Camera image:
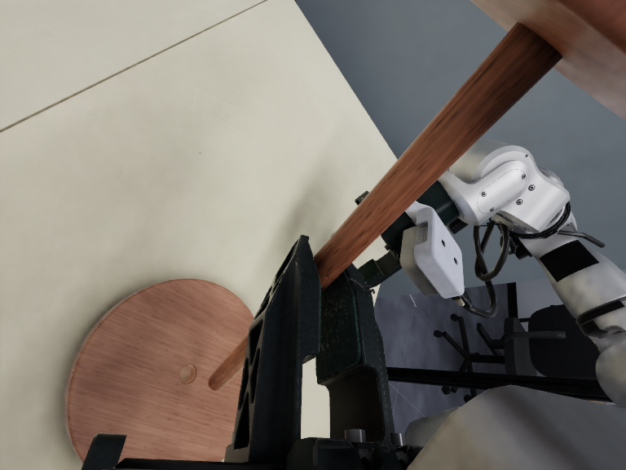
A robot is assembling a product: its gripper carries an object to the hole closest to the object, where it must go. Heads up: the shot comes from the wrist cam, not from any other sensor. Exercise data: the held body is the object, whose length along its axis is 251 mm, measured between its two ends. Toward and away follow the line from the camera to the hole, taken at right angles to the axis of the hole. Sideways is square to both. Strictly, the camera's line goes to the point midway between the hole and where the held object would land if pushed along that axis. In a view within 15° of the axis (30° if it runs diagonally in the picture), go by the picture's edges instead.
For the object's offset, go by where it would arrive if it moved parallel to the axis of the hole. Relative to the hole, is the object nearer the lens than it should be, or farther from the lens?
Farther
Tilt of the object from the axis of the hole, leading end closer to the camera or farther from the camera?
Farther
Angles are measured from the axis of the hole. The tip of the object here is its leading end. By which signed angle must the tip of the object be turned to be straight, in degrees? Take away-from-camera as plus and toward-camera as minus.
-17°
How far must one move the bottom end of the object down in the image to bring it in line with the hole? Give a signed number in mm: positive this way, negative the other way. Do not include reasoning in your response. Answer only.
-2.1
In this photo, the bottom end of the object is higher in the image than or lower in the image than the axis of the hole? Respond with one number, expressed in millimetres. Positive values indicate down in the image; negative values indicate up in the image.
2.1
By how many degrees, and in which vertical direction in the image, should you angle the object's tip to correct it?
18° up
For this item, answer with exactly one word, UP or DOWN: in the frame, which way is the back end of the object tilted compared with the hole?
UP
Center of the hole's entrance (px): (188, 373)
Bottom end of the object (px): (216, 382)
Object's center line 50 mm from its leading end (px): (240, 356)
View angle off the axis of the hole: 25 degrees
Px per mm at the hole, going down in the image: 1.5
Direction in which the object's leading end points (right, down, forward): [-0.48, 0.60, 0.64]
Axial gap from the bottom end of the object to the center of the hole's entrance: 33.1 mm
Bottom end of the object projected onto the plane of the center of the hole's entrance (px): (195, 378)
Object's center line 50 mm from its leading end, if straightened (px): (258, 389)
